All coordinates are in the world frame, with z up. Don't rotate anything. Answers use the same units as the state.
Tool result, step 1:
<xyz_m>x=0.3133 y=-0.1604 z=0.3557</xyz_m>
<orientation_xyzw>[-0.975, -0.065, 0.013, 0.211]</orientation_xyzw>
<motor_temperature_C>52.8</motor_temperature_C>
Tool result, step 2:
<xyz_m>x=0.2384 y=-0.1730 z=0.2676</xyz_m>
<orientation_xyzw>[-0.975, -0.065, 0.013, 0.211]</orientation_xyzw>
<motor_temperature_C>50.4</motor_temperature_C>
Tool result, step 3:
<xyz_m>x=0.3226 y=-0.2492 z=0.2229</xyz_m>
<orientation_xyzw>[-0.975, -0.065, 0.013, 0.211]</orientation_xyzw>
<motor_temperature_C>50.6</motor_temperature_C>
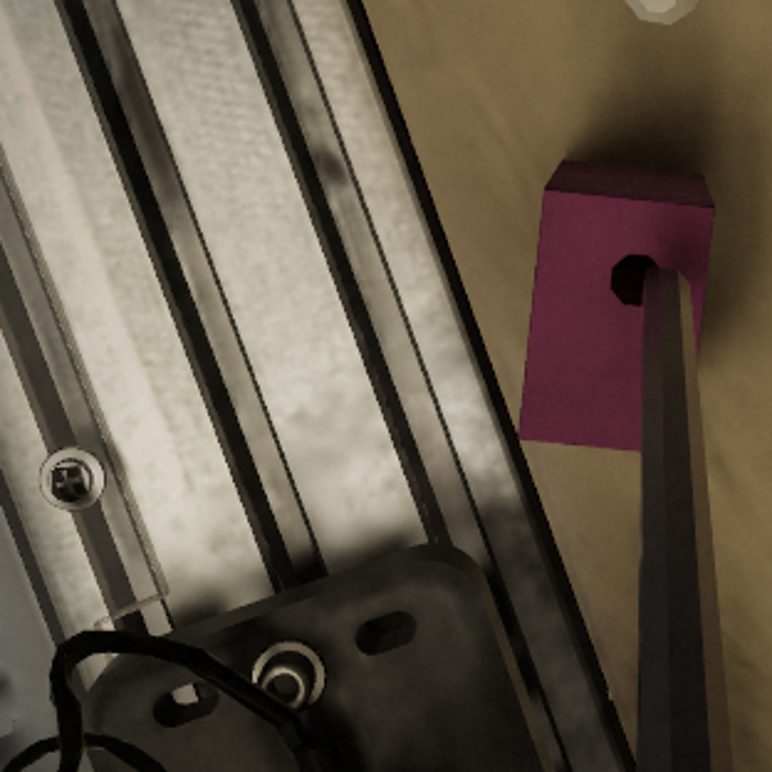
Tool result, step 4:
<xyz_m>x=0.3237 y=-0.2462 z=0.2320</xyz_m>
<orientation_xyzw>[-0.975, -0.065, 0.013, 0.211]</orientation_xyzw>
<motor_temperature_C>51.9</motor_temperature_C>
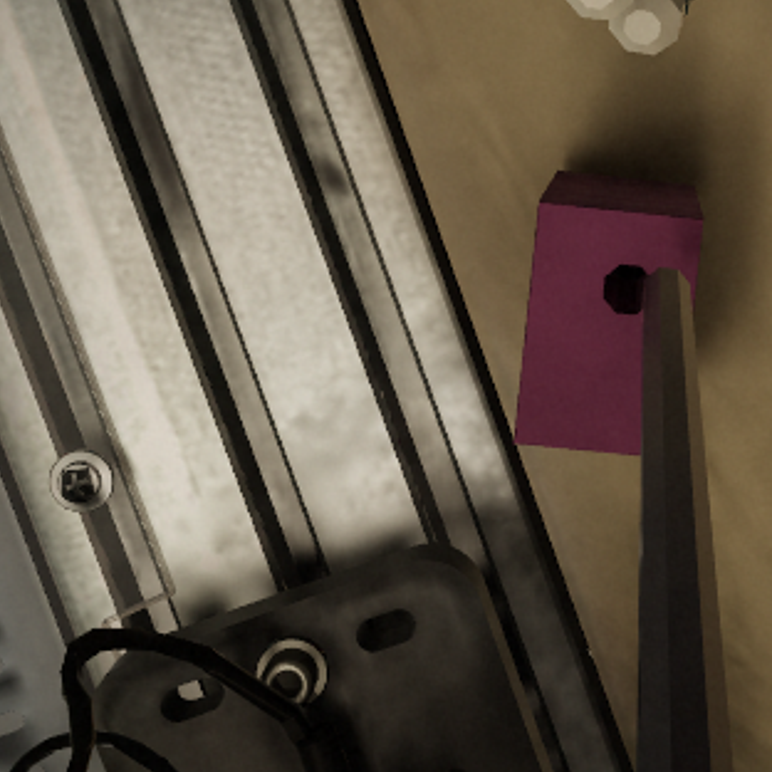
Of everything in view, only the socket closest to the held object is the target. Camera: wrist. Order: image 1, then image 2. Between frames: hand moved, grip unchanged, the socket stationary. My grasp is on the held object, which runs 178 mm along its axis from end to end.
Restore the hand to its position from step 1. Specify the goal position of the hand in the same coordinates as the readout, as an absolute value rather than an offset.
x=0.3133 y=-0.1604 z=0.3557

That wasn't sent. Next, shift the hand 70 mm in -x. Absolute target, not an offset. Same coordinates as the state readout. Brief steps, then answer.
Now at x=0.3237 y=-0.2462 z=0.2320
Move by x=-0.0700 y=0.0000 z=0.0000
x: 0.3237 - 0.0700 = 0.2537
y: -0.2462 + 0.0000 = -0.2462
z: 0.2320 + 0.0000 = 0.2320
Answer: x=0.2537 y=-0.2462 z=0.2320
